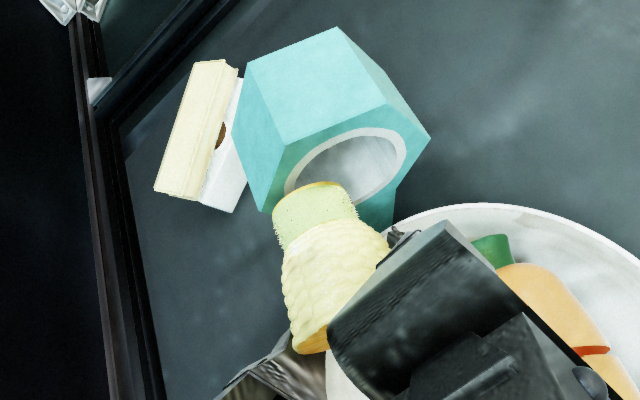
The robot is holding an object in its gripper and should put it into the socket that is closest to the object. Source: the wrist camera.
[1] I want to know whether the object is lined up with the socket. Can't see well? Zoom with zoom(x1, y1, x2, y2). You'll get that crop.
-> zoom(160, 100, 460, 400)
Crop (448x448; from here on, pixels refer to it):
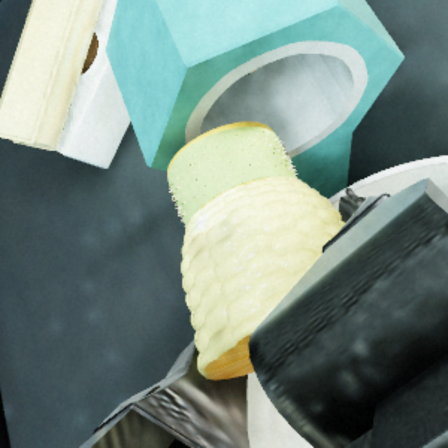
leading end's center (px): (221, 156)
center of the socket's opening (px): (278, 112)
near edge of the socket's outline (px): (260, 65)
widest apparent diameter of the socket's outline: 165 px
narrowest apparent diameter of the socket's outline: 88 px
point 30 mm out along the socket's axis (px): (341, 232)
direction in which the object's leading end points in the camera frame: [-0.37, -0.80, 0.47]
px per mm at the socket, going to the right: 4.7
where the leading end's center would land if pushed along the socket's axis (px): (218, 148)
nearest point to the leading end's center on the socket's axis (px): (282, 119)

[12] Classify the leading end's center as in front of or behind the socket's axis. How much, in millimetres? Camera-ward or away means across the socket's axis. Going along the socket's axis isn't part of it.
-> behind, 2.5 mm

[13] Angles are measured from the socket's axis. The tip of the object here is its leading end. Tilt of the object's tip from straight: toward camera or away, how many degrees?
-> Toward, 3.0°

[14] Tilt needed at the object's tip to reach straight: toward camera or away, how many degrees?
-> Away, 3.0°

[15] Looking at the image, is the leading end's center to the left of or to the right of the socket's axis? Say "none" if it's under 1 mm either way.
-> left

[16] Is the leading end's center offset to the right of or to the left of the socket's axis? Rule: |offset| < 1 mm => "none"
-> left
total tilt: 3.0 degrees
